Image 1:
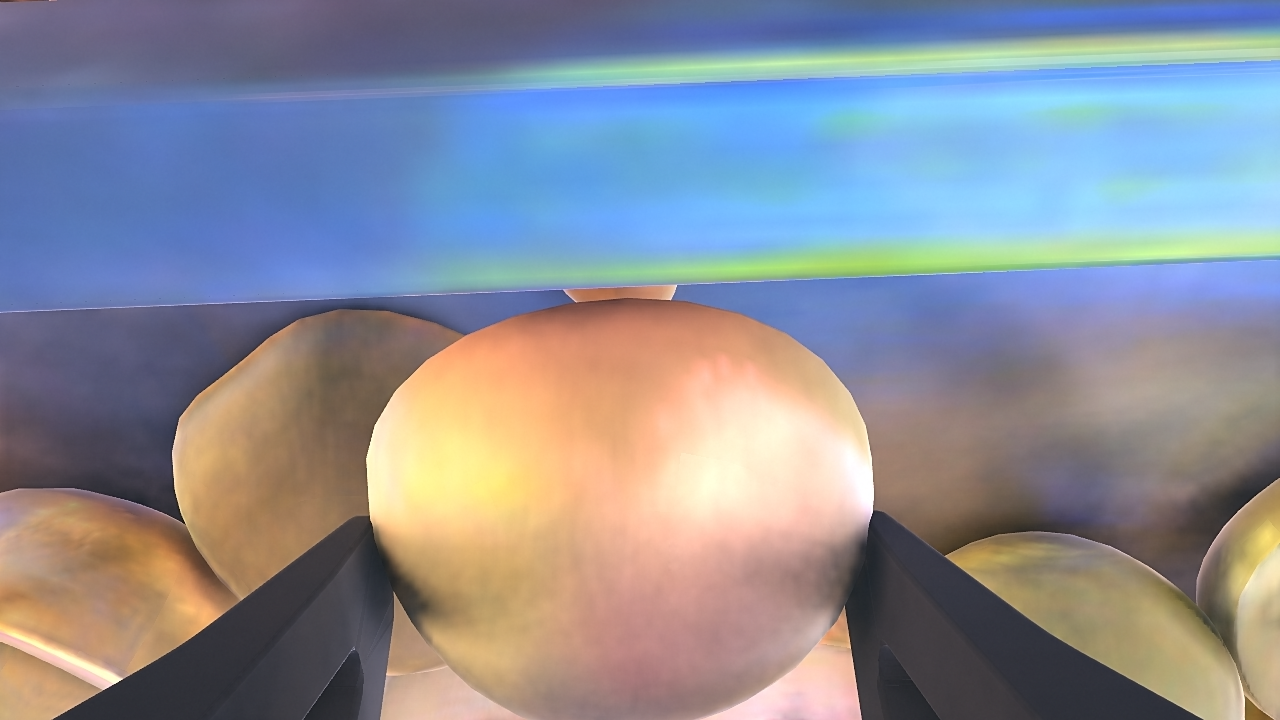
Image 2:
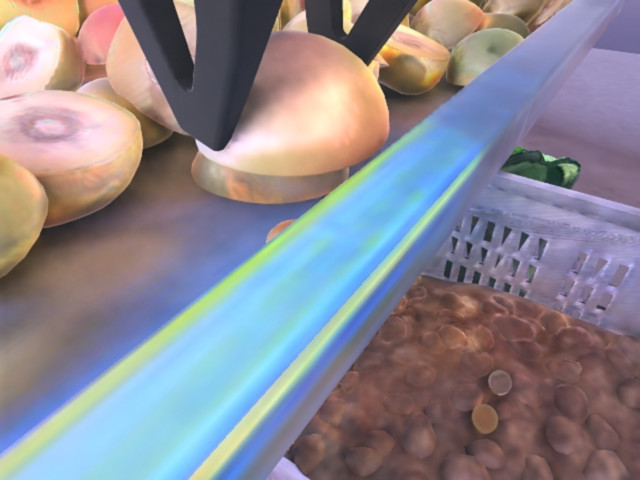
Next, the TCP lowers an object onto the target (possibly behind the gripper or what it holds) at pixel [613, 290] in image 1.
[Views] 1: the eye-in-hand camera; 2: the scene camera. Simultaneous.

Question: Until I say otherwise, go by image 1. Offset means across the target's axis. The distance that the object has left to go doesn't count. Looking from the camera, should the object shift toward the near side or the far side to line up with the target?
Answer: Far side
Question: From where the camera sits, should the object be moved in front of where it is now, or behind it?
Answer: behind
